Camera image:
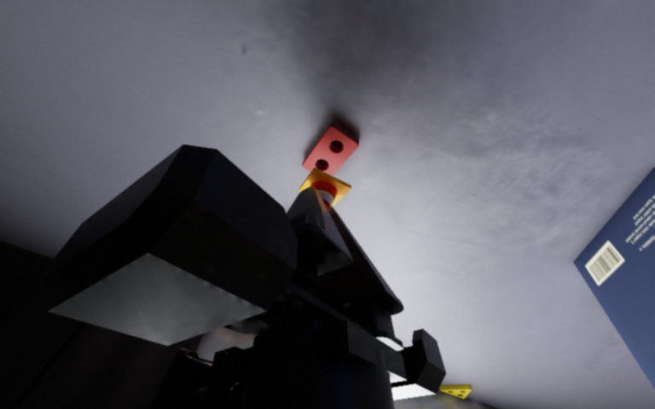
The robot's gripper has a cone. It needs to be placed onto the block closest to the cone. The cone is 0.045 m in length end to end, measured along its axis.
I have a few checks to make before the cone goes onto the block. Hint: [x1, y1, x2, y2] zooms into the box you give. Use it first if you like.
[270, 90, 410, 230]
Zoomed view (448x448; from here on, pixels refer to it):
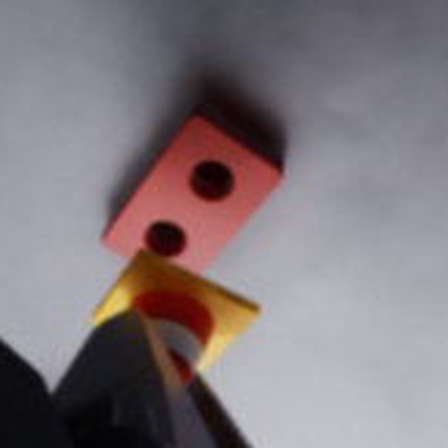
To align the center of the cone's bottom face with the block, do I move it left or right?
left
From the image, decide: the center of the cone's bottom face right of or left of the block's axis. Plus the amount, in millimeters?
right, 3 mm
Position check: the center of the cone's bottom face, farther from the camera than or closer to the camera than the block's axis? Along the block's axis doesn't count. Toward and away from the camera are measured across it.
farther
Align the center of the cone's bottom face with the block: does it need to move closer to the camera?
yes
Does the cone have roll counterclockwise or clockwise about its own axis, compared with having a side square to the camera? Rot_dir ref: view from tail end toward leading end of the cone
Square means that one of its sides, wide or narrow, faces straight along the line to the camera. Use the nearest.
clockwise
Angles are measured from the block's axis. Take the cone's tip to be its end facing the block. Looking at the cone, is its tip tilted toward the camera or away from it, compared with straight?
toward
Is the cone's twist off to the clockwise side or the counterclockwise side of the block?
counterclockwise
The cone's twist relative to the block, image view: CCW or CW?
CCW
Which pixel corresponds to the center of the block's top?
[188, 211]
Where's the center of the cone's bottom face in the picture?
[173, 310]
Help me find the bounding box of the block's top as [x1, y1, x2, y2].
[98, 110, 287, 296]
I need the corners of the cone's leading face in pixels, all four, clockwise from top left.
[140, 245], [262, 305], [202, 366], [92, 314]
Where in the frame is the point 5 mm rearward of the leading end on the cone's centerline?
[168, 328]
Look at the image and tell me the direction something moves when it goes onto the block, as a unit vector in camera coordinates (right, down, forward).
[0.16, -0.65, 0.75]
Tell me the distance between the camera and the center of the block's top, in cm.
20.7 cm
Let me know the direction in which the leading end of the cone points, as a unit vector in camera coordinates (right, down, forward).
[0.21, -0.80, 0.57]
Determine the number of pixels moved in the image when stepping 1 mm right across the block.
4.3
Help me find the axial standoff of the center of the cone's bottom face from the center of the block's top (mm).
29 mm
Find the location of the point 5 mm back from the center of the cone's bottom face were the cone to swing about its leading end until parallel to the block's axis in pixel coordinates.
[169, 324]
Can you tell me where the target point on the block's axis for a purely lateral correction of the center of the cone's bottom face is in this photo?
[166, 283]
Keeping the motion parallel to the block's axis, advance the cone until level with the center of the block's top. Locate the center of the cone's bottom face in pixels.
[194, 236]
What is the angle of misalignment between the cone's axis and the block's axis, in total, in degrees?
13.8°
